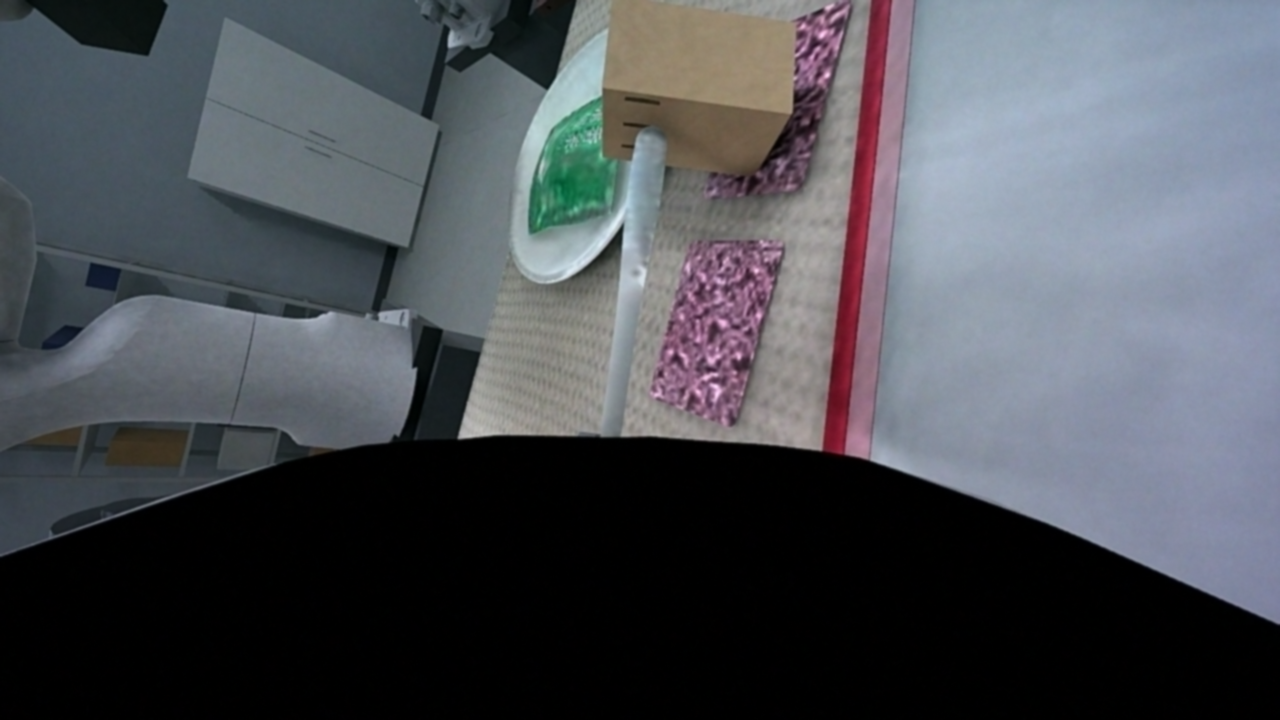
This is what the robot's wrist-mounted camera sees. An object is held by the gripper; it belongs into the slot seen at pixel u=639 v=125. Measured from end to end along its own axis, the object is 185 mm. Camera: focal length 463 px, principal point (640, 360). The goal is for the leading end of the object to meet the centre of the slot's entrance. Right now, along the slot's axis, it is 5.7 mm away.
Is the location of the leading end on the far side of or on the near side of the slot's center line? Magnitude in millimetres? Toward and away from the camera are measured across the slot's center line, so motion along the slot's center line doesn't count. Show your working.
Leading end at (653, 127), slot at (639, 125)
Gap along the axis ≈ 5.7 mm
Pushed straight in, it lands at (654, 114)
Its miss has a component of 13.0 px to the near side
Scale that way ≈ 1.61 px/mm
Offset = 13.0 / 1.61 = 8.1 mm
Answer: Near side, 8.1 mm

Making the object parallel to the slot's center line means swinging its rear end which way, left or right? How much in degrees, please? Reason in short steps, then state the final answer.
Leading end at (653, 127)
50 mm back along its center line: (638, 232)
If it were straight, that would be at (642, 244)
The difference has a component of 5.0 px left
At about 2.65 px/mm, that's 5.0 / 2.65 = 1.9 mm
Its rear end leans asin(1.9 / 50) = 2° that way, so its leading end points right
Answer: Right, 2°

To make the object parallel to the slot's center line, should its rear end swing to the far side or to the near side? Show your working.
Leading end at (653, 127)
50 mm back along its center line: (638, 232)
If it were straight, that would be at (642, 244)
The difference has a component of 9.6 px to the near side
At about 1.1 px/mm, that's 9.6 / 1.1 = 8.7 mm
Its rear end leans asin(8.7 / 50) = 10° that way, so its leading end points to the far side
Answer: Far side

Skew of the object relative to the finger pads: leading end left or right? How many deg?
Right, 1°

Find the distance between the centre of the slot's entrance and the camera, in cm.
21.9 cm

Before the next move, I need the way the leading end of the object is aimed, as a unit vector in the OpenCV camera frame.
[0.12, -0.94, 0.33]

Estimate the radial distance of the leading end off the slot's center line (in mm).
10.0 mm
